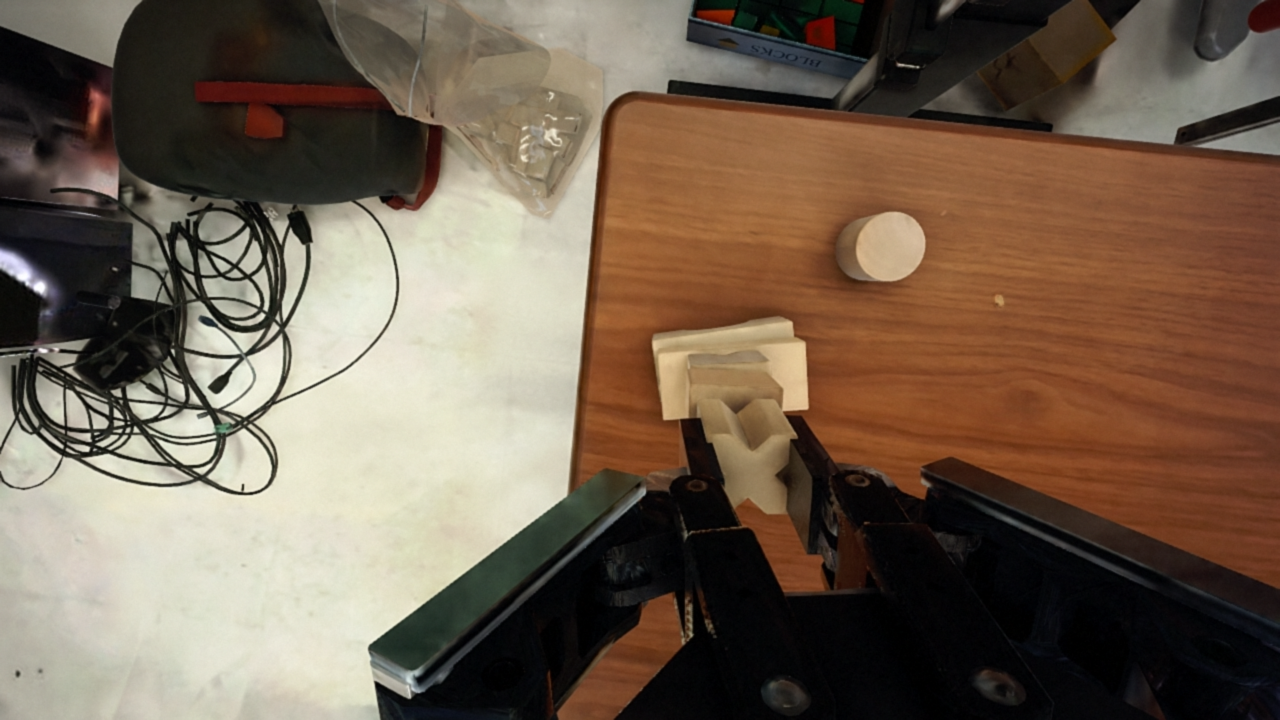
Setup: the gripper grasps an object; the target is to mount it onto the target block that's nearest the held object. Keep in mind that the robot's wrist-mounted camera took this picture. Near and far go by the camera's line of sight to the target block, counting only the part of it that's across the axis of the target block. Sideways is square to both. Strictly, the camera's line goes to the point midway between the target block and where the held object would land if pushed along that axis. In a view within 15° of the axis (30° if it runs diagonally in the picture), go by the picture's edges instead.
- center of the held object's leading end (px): [734, 434]
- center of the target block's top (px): [734, 430]
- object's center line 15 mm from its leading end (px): [743, 457]
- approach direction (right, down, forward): [0.05, -0.15, 0.99]
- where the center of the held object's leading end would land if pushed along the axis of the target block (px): [732, 431]
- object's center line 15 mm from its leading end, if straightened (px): [740, 449]
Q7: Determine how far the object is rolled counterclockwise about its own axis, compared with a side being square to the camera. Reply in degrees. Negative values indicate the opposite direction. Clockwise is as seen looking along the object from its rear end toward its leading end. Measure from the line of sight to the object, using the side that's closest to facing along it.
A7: -23
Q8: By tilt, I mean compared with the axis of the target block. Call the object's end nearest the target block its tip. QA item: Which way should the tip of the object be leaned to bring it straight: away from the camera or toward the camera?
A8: The tip should be leaned 10° away from the camera.
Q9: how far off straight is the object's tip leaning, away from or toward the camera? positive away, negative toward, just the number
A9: -10°
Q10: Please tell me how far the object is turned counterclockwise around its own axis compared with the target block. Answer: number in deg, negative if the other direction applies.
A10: 1
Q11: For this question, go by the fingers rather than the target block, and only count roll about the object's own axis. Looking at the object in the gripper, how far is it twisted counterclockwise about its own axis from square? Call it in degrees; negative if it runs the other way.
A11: -2
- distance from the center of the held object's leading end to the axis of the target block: 0.5 mm
